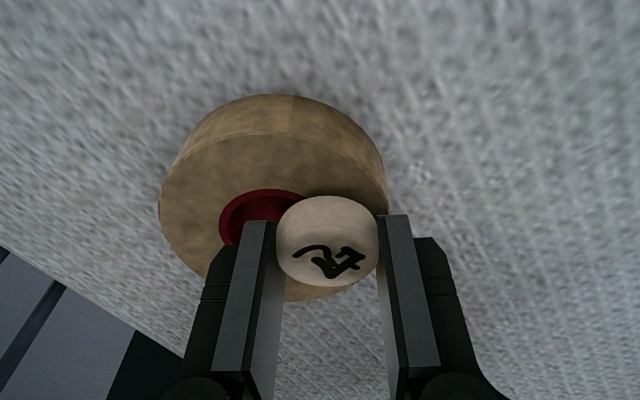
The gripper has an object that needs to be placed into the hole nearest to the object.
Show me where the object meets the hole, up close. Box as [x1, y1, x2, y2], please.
[140, 0, 500, 360]
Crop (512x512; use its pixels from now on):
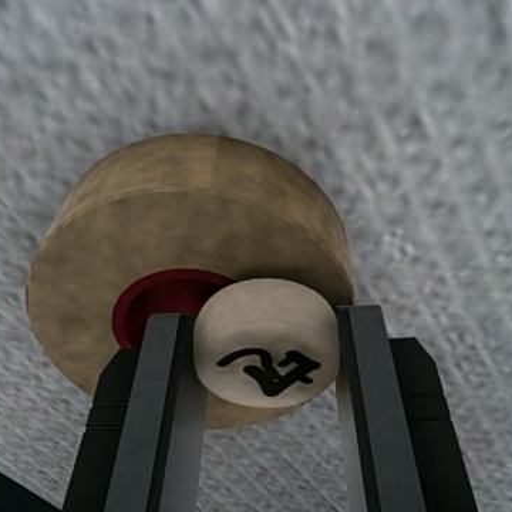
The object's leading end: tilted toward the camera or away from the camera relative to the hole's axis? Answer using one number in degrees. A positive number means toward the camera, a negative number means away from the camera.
8
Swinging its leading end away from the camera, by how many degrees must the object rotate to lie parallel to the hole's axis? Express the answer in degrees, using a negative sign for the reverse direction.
8
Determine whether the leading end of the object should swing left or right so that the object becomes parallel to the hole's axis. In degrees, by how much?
Right, 2°
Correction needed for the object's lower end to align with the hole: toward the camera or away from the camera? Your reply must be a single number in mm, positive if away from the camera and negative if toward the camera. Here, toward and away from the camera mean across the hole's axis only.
9.1
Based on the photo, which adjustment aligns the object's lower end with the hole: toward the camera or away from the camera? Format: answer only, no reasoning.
Away
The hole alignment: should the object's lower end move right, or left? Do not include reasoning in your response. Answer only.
Left
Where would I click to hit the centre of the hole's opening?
(192, 331)
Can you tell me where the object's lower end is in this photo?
(267, 320)
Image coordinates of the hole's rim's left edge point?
(123, 325)
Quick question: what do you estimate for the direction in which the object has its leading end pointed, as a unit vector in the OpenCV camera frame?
[0.02, -0.74, 0.67]
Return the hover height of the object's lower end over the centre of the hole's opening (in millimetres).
4.5 mm
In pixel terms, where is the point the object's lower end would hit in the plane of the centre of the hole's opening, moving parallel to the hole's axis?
(267, 303)
